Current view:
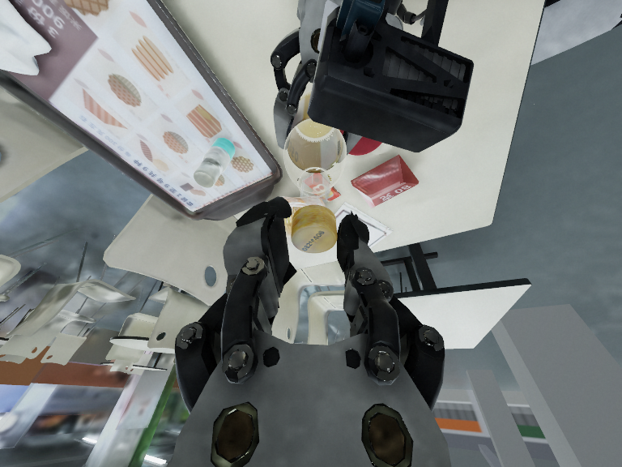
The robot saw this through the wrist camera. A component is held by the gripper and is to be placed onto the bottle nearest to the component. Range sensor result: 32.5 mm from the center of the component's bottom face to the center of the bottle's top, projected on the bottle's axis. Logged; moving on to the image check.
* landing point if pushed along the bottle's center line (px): [314, 190]
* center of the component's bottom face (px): [314, 221]
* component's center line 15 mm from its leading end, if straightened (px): [313, 238]
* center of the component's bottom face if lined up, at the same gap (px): [314, 225]
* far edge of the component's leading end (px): [313, 235]
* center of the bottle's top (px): [314, 195]
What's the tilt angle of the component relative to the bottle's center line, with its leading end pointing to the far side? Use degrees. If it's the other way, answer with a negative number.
1
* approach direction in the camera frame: [0.03, -0.76, 0.65]
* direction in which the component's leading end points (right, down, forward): [0.01, -0.76, 0.65]
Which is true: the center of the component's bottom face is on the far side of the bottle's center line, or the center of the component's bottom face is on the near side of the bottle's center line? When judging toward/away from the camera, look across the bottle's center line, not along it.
near side
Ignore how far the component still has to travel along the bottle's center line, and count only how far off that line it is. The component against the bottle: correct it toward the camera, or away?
away
